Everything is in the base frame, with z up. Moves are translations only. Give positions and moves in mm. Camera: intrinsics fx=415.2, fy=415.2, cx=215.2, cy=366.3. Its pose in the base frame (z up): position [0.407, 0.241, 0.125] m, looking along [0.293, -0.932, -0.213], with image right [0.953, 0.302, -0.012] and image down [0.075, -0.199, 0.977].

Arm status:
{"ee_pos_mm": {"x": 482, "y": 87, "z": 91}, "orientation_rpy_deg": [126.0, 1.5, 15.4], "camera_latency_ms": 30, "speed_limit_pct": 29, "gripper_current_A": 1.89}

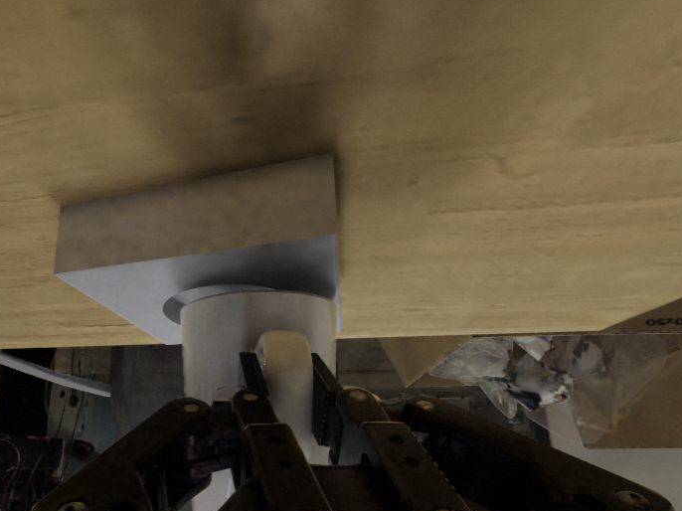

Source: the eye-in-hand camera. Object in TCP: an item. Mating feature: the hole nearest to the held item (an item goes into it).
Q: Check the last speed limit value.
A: 29%
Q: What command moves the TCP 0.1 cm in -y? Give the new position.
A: {"x": 482, "y": 86, "z": 91}
